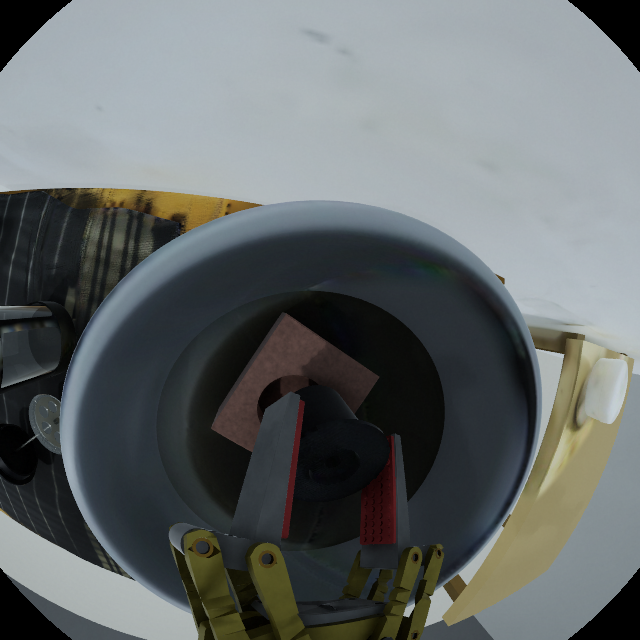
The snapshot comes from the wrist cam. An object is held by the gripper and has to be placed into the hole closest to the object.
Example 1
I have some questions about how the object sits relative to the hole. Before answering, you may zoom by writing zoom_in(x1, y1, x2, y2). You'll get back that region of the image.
zoom_in(220, 310, 400, 490)
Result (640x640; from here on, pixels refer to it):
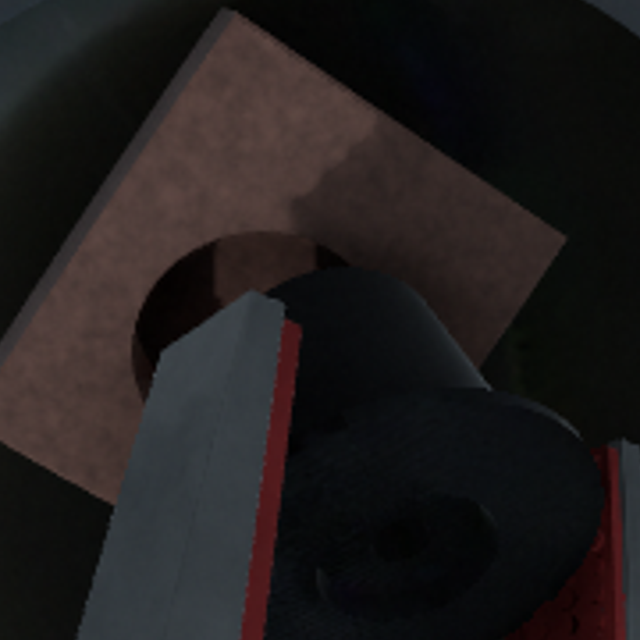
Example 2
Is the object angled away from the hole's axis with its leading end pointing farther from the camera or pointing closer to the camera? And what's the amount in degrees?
15° closer
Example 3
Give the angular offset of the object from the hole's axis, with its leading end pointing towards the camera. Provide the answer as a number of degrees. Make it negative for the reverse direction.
15
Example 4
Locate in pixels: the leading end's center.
(330, 362)
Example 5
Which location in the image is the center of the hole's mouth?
(260, 354)
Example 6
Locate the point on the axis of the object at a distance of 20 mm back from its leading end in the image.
(361, 441)
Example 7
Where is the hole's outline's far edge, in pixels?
(304, 457)
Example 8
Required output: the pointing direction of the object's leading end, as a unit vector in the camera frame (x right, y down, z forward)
[-0.24, -0.30, 0.92]
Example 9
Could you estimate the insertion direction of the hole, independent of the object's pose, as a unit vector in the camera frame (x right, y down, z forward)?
[-0.20, -0.05, 0.98]
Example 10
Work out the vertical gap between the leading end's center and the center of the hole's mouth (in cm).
0.70
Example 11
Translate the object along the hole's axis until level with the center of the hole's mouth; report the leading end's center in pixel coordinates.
(323, 347)
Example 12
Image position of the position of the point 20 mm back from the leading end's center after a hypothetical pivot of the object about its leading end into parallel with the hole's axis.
(355, 412)
